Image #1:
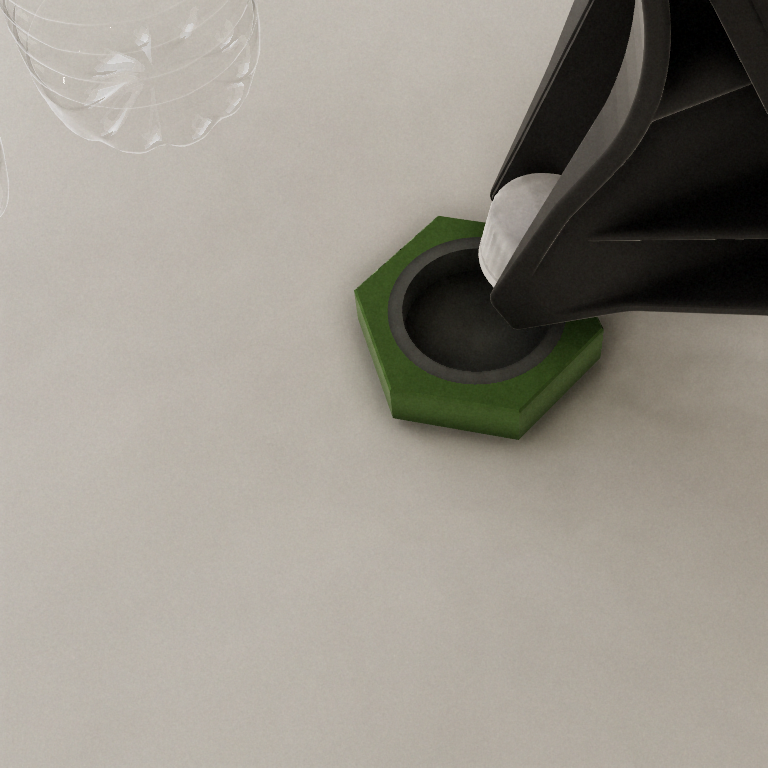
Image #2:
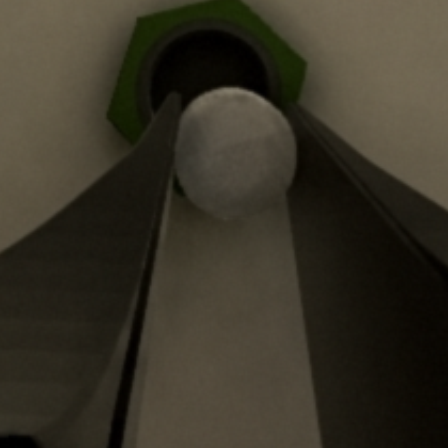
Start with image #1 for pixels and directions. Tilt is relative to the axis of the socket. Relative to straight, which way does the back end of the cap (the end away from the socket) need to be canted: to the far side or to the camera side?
Camera side

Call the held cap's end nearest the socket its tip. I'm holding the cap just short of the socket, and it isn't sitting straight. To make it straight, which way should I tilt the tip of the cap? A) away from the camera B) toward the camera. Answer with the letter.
A

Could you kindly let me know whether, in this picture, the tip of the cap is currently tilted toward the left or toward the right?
The tip is tilted toward the left.

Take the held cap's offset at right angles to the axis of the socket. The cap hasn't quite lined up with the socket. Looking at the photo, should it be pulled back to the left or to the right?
It should be pulled back to the left.

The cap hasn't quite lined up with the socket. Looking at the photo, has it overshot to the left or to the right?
It has overshot to the right.

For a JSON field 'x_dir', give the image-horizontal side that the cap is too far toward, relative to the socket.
right

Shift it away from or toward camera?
Toward

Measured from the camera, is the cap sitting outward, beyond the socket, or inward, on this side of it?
Outward
